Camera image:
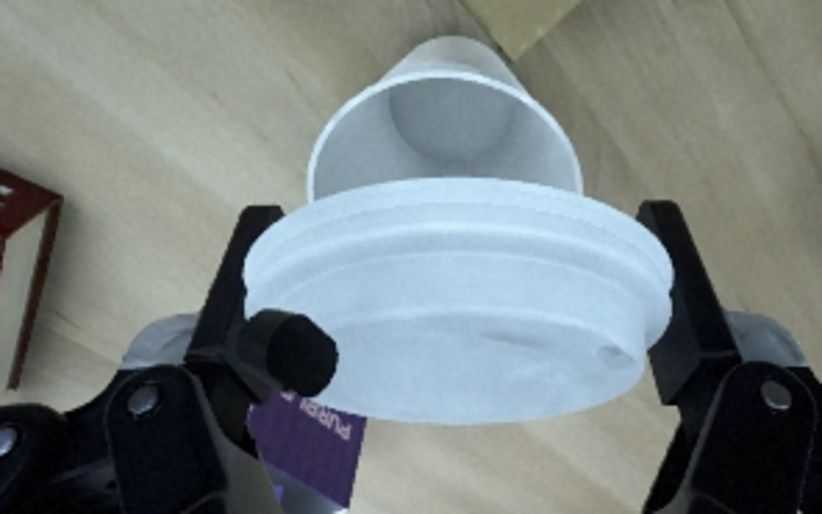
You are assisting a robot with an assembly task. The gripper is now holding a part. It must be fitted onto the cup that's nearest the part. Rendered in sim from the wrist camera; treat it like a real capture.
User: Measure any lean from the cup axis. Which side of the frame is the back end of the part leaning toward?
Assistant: Right

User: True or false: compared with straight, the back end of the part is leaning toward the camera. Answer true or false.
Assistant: false

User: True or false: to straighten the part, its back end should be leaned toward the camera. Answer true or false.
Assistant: true

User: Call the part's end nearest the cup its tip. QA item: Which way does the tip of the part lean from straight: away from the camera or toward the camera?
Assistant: The tip leans 21° toward the camera.

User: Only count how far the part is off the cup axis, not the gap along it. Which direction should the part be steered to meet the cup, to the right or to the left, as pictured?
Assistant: It should be steered to the left.

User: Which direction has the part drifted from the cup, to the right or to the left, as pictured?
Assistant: It has drifted to the right.

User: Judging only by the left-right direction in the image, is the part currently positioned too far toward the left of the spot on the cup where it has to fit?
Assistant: No
